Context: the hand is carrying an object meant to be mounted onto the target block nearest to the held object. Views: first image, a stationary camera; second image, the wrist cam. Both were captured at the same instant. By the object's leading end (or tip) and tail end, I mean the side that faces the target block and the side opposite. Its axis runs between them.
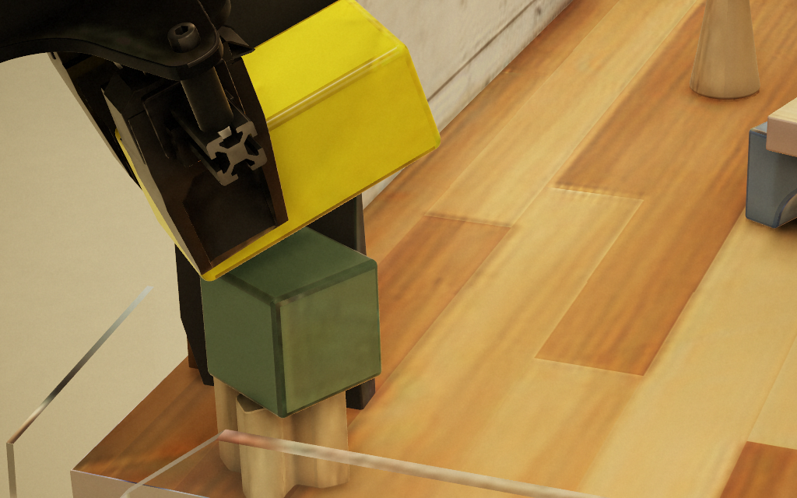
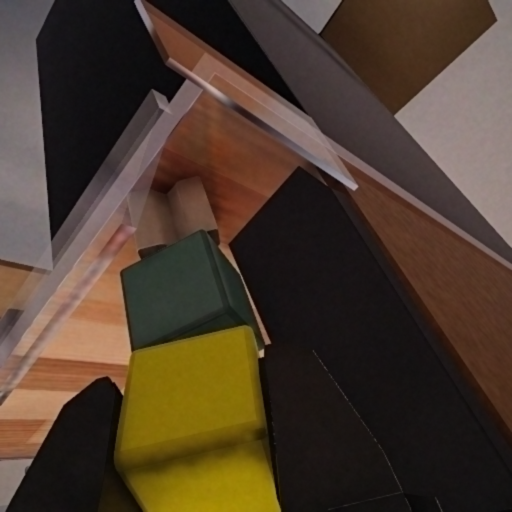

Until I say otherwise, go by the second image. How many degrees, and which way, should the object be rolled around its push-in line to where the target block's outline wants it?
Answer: 14° counterclockwise.
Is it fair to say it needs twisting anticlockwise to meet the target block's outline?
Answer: Yes
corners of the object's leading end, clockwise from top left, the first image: (158, 224), (387, 92), (446, 147), (208, 287)
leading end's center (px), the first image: (301, 186)
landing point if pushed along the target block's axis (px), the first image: (305, 256)
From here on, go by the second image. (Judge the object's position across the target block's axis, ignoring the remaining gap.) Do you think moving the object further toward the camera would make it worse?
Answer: No
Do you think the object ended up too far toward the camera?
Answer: No
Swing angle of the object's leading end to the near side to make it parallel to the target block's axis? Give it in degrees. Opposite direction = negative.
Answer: +19
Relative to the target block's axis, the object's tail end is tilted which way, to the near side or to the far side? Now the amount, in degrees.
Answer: near side, 19°
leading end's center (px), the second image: (220, 417)
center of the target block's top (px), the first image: (287, 259)
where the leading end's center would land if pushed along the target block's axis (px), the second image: (205, 359)
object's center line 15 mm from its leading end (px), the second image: (223, 470)
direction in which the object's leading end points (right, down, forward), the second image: [-0.12, -0.52, 0.84]
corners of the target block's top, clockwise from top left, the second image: (129, 357), (230, 308), (268, 348), (183, 389)
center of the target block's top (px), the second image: (204, 353)
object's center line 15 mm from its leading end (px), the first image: (279, 135)
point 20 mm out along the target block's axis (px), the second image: (223, 421)
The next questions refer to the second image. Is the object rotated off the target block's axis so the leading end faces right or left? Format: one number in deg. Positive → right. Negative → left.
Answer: +9
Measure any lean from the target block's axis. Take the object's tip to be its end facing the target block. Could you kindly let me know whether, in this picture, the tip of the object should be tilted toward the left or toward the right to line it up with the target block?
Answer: The tip should be tilted toward the left.
